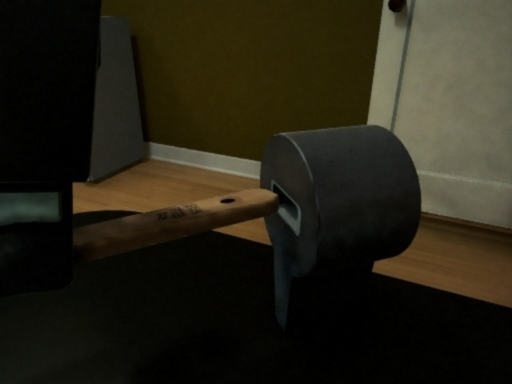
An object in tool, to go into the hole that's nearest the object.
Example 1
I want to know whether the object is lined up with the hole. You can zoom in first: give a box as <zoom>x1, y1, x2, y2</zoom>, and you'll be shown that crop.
<zoom>100, 90, 340, 330</zoom>
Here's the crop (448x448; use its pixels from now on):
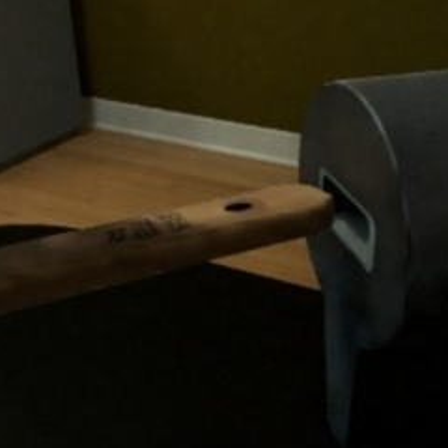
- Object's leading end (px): [325, 202]
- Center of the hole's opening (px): [344, 216]
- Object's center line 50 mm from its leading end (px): [105, 250]
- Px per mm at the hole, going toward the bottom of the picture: 4.3
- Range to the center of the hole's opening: 16.3 cm
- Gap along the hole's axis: 4.3 mm
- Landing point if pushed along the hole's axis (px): [343, 199]
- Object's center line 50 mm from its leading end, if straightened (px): [100, 237]

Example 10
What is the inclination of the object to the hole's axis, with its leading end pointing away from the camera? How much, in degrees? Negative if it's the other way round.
4.9

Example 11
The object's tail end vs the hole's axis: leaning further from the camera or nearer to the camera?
Nearer

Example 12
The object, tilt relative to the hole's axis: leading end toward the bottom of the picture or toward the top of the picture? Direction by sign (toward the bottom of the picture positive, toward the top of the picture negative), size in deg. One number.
-3.2

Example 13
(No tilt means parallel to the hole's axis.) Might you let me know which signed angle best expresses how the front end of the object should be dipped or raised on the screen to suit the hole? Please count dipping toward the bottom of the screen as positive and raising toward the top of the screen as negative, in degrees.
+3.2°

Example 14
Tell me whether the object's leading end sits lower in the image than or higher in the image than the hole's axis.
Higher

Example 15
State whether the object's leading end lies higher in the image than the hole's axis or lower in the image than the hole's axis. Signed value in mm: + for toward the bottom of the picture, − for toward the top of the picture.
-3.9

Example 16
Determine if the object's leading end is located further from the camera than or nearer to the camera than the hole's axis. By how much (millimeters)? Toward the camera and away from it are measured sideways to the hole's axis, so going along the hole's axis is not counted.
Nearer, 1.0 mm

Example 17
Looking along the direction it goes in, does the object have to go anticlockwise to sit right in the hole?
No

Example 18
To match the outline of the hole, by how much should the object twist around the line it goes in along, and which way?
Clockwise, 11.7°.
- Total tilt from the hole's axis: 5.8°
